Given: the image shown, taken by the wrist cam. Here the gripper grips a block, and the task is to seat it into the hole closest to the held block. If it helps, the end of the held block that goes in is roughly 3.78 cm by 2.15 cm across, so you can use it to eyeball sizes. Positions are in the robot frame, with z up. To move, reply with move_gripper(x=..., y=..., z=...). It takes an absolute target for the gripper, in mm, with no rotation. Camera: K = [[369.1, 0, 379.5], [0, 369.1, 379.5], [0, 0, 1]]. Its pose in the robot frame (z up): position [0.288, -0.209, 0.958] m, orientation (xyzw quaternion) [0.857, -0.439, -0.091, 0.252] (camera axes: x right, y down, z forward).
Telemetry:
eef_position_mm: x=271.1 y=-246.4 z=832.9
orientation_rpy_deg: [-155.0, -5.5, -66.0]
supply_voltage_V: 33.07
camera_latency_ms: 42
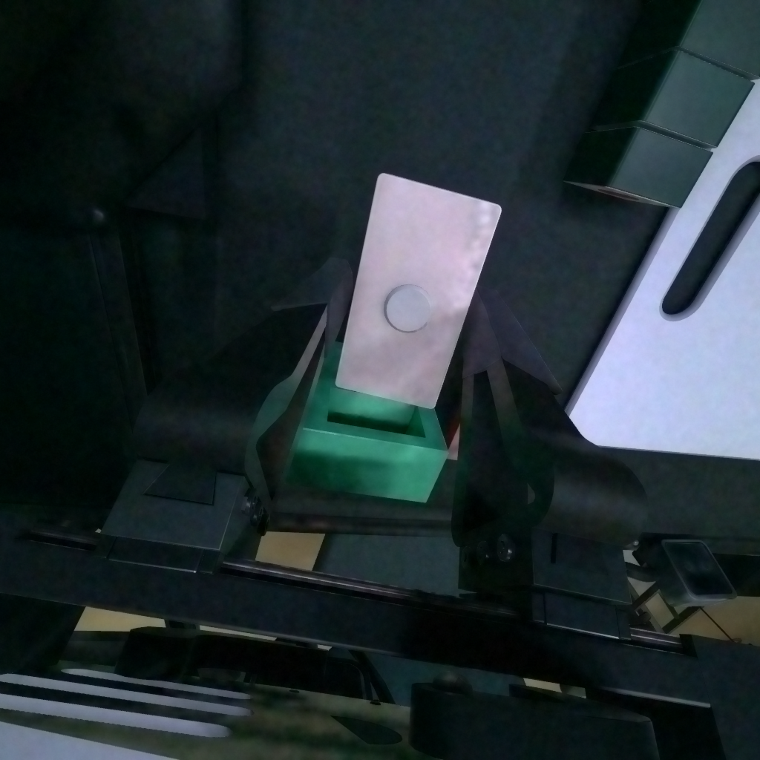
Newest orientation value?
[-155.0, -5.5, -66.0]
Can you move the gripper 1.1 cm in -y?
move_gripper(x=271.1, y=-257.4, z=832.9)
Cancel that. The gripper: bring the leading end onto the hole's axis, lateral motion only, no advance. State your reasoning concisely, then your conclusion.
Now at x=271.1 y=-246.4 z=832.9
Move by x=0.7 y=-1.8 z=-10.7
x: 271.1 + 0.7 = 271.8
y: -246.4 - 1.8 = -248.2
z: 832.9 - 10.7 = 822.2
=> move_gripper(x=271.8, y=-248.2, z=822.2)
